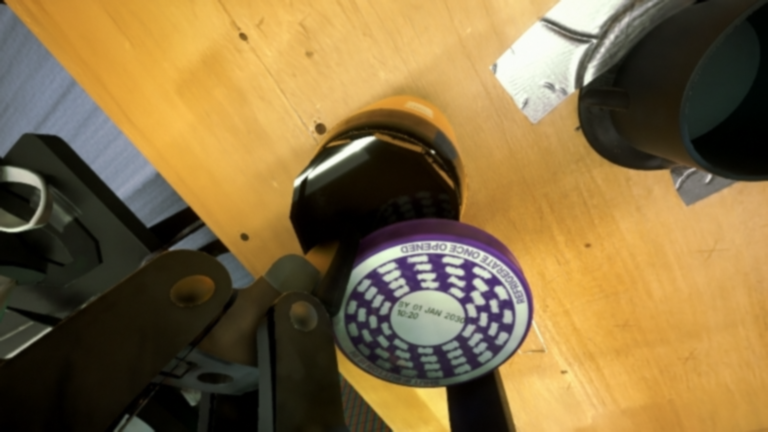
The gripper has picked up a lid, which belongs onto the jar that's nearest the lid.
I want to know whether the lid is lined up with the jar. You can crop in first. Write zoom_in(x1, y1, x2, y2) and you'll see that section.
zoom_in(200, 2, 630, 432)
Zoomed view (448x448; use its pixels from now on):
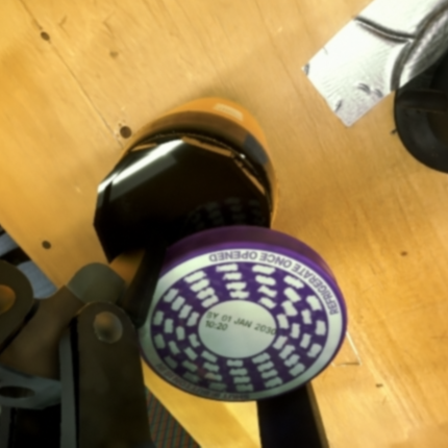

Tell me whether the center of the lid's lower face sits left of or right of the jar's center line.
right

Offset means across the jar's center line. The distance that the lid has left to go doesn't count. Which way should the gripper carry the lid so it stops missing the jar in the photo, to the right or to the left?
It should carry it to the left.

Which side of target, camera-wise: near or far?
Far.

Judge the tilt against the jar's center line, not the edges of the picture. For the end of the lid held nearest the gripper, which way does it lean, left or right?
right

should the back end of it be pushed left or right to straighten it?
left
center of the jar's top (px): (179, 233)
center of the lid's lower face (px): (234, 314)
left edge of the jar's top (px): (92, 216)
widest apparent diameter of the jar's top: 179 px
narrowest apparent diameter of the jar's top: 156 px
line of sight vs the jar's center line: 30°
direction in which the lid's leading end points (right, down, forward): [0.04, -0.44, 0.90]
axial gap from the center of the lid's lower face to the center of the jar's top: 9 mm
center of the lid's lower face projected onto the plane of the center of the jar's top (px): (235, 297)
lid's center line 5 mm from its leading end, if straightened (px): (234, 325)
